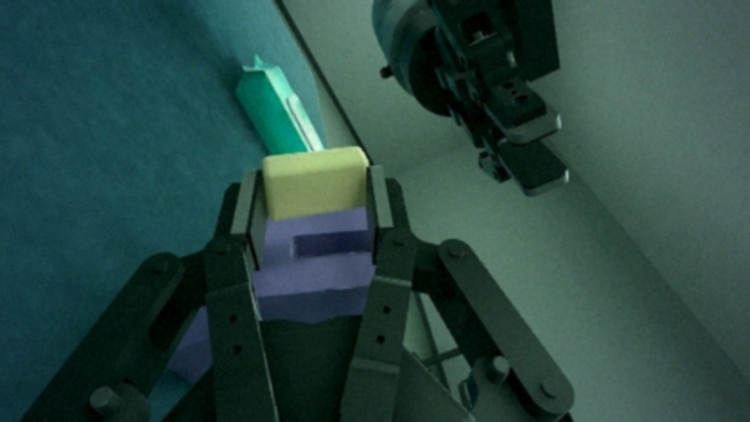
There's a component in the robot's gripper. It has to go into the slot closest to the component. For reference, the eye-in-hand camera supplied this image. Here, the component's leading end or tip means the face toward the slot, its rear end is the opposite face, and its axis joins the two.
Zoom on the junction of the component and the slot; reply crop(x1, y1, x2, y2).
crop(190, 80, 430, 320)
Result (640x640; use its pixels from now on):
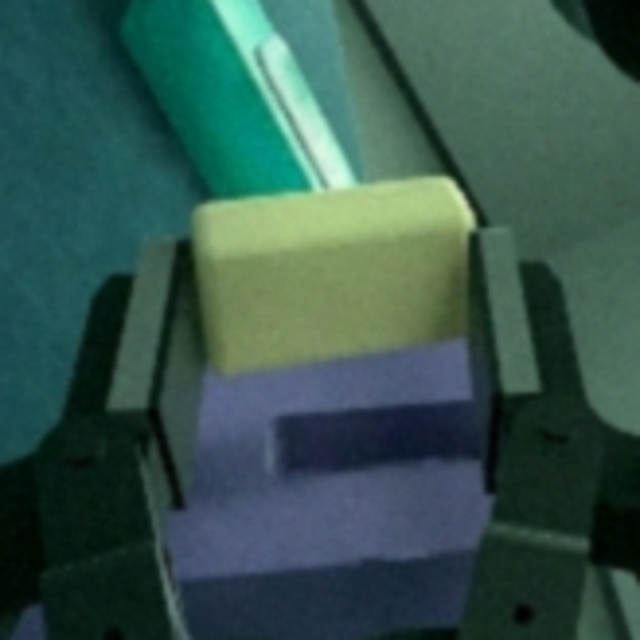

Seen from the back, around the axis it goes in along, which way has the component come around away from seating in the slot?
Counterclockwise

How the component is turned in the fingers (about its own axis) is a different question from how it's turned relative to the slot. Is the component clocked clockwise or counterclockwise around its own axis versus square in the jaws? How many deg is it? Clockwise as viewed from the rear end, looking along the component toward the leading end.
11 degrees counterclockwise

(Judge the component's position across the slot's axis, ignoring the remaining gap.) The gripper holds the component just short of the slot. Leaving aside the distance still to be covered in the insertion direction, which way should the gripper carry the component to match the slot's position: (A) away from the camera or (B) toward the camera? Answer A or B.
A

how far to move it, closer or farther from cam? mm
farther, 6 mm

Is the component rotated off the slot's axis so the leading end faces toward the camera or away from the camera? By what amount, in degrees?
2 degrees toward

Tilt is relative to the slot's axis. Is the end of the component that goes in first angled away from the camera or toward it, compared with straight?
toward

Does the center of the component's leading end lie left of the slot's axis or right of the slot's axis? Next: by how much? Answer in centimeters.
0.7 cm left
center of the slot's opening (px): (387, 436)
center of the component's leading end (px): (338, 338)
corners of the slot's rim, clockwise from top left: (267, 415), (500, 397), (512, 457), (263, 479)
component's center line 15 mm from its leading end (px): (331, 259)
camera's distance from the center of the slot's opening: 20.1 cm
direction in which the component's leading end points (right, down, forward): [-0.02, 0.82, 0.57]
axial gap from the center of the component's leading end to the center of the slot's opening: 2.8 cm
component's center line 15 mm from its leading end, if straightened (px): (330, 261)
